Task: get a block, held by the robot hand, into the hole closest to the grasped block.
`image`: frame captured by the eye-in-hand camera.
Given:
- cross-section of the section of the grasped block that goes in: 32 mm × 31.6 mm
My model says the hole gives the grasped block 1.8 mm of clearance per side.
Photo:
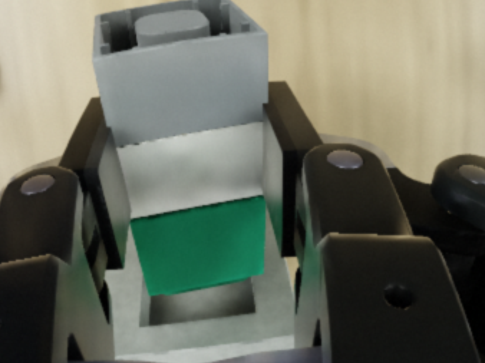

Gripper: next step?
Swing the block's back end 5° left, pivoting on its leading end. Twist it 9° clockwise, as seen from its back end. Move the block 2 mm left and 2 mm to the far side. Then push it straight in.
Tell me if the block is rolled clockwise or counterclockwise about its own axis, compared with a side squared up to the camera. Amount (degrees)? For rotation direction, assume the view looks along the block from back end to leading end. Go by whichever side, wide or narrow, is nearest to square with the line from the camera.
Counterclockwise, 6°
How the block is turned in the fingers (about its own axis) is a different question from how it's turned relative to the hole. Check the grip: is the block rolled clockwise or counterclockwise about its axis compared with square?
Counterclockwise
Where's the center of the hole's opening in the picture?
(195, 275)
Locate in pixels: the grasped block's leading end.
(198, 255)
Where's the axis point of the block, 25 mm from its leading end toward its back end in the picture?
(190, 190)
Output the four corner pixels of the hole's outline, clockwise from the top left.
(144, 244), (244, 229), (257, 312), (139, 327)
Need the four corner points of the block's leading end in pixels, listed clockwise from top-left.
(149, 233), (230, 218), (253, 279), (159, 298)
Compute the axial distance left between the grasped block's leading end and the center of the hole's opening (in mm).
11 mm
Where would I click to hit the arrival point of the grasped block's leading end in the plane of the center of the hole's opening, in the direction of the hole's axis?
(203, 278)
